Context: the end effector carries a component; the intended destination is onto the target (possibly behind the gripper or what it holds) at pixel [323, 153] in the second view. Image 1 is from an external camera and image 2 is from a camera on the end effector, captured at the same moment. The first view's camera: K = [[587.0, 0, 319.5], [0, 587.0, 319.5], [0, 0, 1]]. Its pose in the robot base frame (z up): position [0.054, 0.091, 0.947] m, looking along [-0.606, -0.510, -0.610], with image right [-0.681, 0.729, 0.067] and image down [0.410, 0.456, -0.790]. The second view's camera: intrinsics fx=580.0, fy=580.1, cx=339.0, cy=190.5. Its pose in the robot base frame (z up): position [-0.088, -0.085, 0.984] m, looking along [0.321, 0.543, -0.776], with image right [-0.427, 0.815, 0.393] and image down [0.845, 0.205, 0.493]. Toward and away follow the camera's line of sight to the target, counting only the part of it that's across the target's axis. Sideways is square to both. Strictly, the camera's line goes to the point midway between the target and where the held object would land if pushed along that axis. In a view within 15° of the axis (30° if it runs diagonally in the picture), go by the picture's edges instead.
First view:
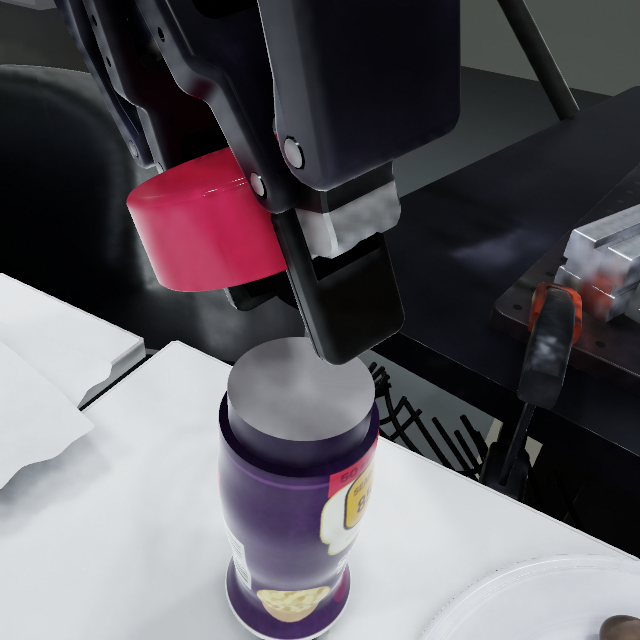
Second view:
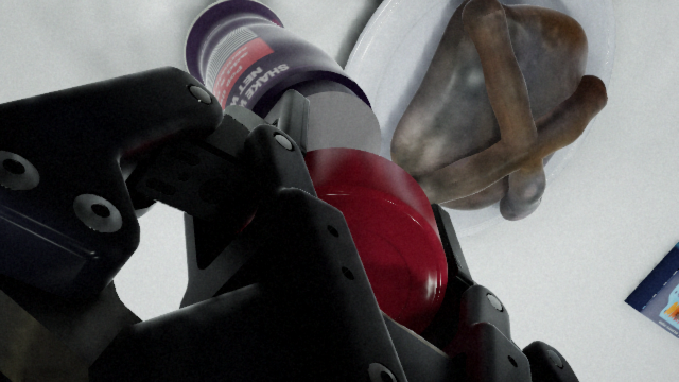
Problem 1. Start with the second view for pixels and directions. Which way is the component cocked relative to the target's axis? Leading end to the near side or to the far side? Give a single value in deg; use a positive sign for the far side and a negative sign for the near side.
16

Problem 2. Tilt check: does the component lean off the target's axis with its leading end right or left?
right
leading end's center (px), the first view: (257, 243)
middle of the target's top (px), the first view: (301, 383)
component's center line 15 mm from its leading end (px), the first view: (237, 184)
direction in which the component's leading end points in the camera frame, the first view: [0.27, 0.86, 0.43]
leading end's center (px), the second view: (336, 238)
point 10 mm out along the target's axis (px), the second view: (335, 167)
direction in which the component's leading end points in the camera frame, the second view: [-0.02, -0.46, 0.89]
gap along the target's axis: 43.1 mm
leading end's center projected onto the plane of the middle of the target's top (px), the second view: (283, 161)
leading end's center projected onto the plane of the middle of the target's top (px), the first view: (257, 373)
